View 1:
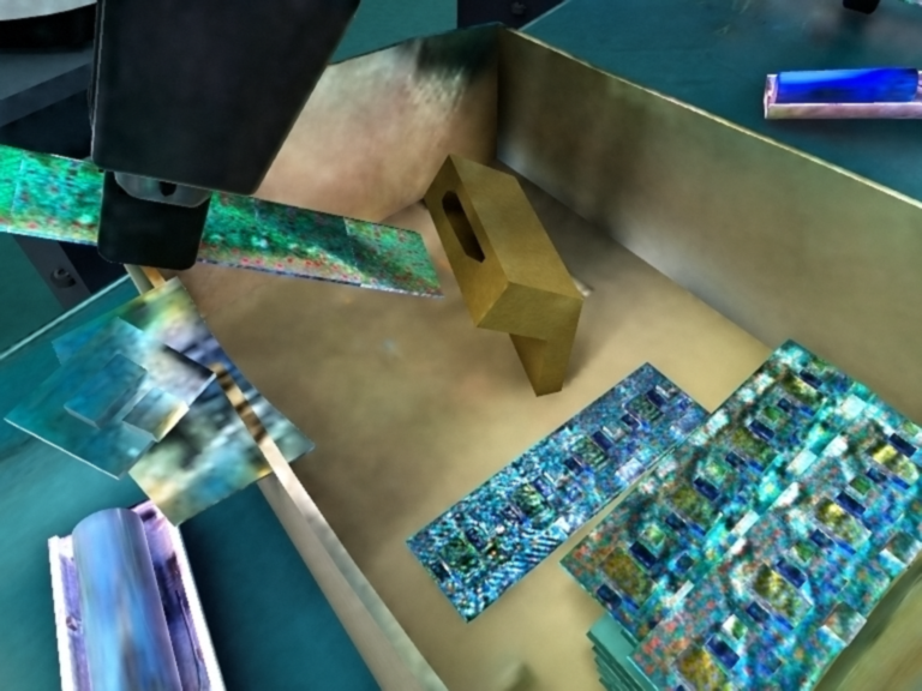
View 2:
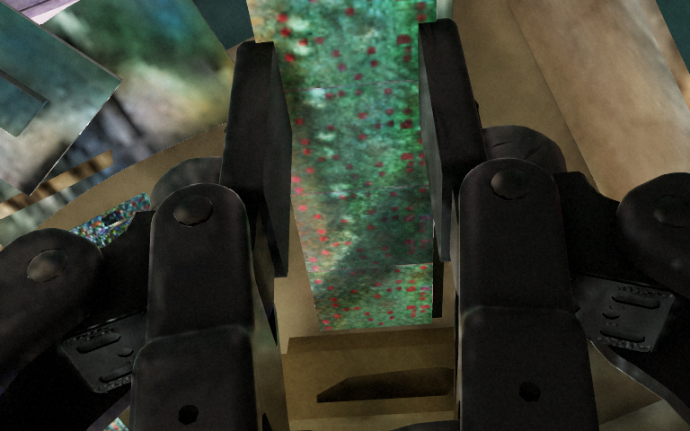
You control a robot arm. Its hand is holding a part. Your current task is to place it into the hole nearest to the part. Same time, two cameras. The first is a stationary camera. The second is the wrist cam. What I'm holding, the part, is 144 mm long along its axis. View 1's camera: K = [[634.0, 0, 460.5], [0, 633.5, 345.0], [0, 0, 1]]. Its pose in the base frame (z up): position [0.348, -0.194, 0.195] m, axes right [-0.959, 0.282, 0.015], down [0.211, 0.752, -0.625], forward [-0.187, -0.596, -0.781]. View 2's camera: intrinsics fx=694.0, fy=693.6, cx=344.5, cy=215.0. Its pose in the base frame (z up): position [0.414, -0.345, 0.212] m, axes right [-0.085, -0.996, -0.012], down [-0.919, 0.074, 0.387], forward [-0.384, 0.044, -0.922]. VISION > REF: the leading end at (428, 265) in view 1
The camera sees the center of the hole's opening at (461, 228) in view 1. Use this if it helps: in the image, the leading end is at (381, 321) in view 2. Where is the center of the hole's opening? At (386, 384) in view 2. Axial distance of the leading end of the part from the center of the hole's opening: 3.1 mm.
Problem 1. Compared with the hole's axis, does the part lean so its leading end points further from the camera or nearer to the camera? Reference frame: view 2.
Nearer
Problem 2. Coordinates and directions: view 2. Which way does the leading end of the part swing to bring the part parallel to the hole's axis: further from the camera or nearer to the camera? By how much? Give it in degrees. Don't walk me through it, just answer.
Further, 3°
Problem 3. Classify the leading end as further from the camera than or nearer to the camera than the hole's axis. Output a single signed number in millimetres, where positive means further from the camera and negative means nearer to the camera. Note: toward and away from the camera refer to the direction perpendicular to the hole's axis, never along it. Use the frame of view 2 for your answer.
17.3
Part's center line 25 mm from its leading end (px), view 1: (359, 252)
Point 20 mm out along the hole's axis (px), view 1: (407, 212)
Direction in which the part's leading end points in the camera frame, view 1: [0.84, 0.09, 0.53]
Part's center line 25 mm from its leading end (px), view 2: (376, 268)
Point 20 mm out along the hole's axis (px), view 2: (383, 351)
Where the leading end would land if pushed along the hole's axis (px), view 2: (381, 326)
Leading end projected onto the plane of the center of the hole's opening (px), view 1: (436, 266)
